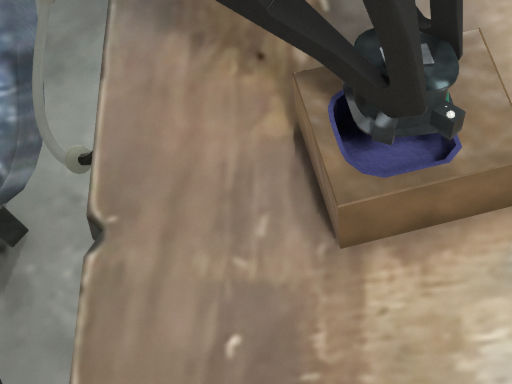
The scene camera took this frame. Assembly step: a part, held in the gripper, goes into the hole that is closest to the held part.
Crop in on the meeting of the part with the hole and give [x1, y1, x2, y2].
[282, 0, 512, 230]
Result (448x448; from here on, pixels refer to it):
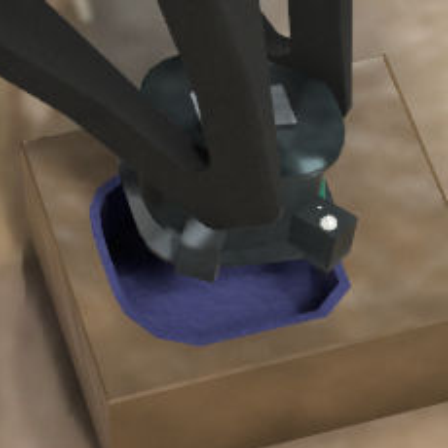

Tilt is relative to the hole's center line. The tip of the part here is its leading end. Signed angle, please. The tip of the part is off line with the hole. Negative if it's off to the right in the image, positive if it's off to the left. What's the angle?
9°

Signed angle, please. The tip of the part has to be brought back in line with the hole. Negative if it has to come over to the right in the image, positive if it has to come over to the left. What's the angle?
-9°

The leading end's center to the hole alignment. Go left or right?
left

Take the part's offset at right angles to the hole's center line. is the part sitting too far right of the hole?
yes

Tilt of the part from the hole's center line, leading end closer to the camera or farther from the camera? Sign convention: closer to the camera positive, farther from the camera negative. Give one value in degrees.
7

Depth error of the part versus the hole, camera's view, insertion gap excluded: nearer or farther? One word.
nearer

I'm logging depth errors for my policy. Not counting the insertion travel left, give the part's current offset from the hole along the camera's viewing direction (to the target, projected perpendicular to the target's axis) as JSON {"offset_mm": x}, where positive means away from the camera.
{"offset_mm": -1}
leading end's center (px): (228, 203)
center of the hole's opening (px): (214, 244)
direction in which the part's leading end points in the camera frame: [-0.08, 0.67, 0.74]
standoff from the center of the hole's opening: 13 mm
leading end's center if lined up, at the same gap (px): (213, 198)
